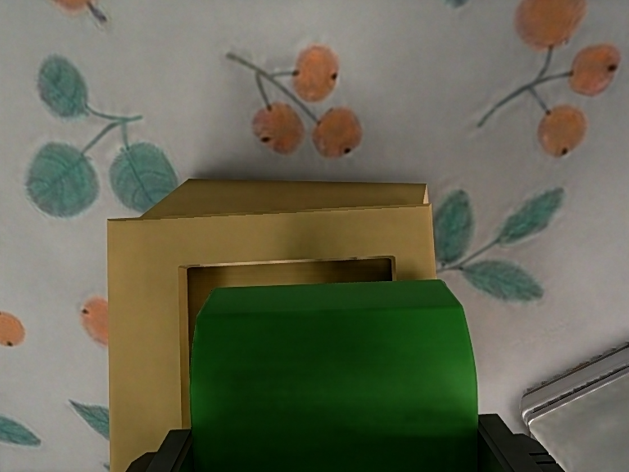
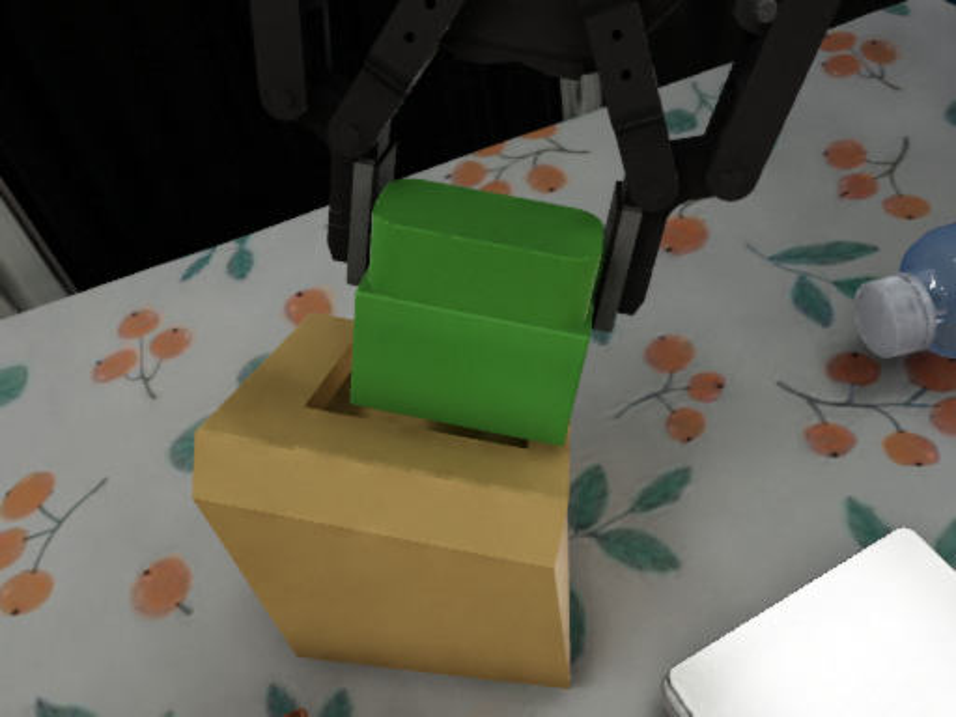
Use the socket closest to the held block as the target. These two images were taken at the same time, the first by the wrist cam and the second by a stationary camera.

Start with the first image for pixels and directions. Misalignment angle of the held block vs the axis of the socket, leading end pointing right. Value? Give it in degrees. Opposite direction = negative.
-1
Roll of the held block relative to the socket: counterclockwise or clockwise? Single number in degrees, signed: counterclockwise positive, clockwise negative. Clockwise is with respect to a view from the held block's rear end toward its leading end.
-1
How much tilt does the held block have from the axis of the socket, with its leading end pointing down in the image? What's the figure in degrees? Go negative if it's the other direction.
-16
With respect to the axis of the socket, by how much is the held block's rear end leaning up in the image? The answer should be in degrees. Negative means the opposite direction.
-16
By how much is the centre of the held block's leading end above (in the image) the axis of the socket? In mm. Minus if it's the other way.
-4.3
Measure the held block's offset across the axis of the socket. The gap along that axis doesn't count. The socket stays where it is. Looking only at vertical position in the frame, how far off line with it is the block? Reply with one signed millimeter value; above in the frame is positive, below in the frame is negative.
-4.3 mm
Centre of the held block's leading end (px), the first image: (331, 392)
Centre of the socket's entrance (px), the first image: (290, 371)
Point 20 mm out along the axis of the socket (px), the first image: (286, 379)
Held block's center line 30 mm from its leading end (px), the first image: (334, 447)
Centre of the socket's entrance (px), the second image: (433, 385)
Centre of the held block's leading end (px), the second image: (473, 361)
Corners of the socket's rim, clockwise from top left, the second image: (357, 334), (538, 367), (528, 449), (303, 407)
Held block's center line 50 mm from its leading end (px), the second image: (494, 219)
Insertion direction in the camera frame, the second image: [-0.15, 0.92, 0.35]
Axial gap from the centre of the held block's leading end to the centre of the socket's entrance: 12.6 mm
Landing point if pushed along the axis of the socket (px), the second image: (467, 397)
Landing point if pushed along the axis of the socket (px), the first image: (331, 386)
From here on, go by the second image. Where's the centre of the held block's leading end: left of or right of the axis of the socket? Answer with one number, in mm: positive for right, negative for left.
11.4
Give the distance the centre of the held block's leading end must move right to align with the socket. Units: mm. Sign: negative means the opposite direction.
-11.4
